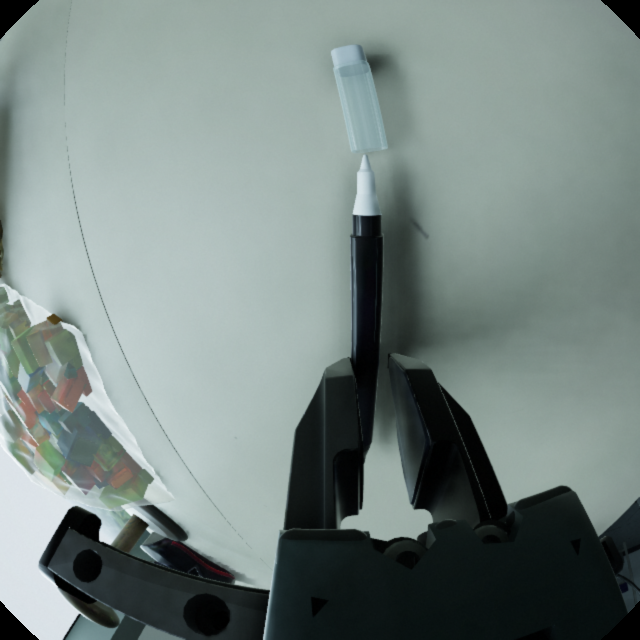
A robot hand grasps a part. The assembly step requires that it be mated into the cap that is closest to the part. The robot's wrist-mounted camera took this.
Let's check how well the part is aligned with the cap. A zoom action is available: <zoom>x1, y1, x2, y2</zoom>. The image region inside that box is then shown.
<zoom>300, 130, 420, 250</zoom>
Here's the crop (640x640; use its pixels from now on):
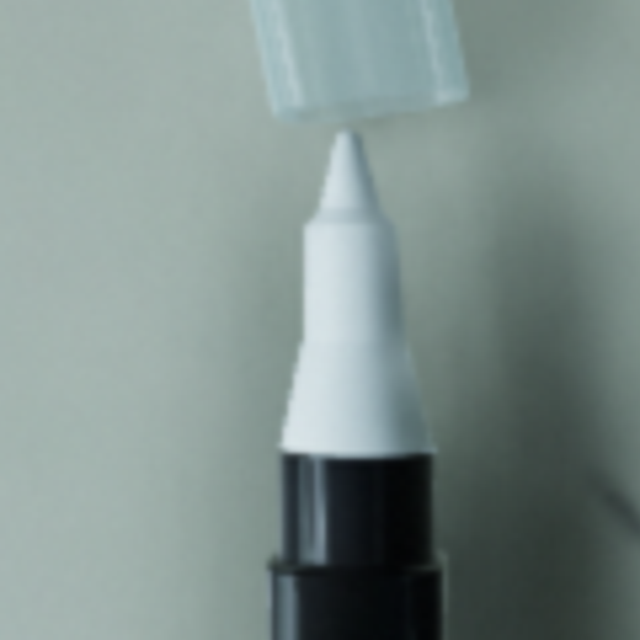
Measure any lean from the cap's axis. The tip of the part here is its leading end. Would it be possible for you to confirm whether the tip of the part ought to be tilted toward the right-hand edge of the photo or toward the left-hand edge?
It ought to be tilted toward the left-hand edge.
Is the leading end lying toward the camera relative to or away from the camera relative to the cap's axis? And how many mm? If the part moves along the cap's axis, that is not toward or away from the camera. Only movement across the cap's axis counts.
Unclear from this view: somewhere between 6 mm toward and 5 mm away. I'd look again from closer, or from another side.
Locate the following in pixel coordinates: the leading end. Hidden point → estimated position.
(348, 127)
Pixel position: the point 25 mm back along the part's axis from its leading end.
(358, 586)
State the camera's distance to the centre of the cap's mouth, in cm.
8.9 cm
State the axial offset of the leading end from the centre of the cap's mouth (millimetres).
1 mm
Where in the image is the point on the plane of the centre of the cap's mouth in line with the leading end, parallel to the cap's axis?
(343, 102)
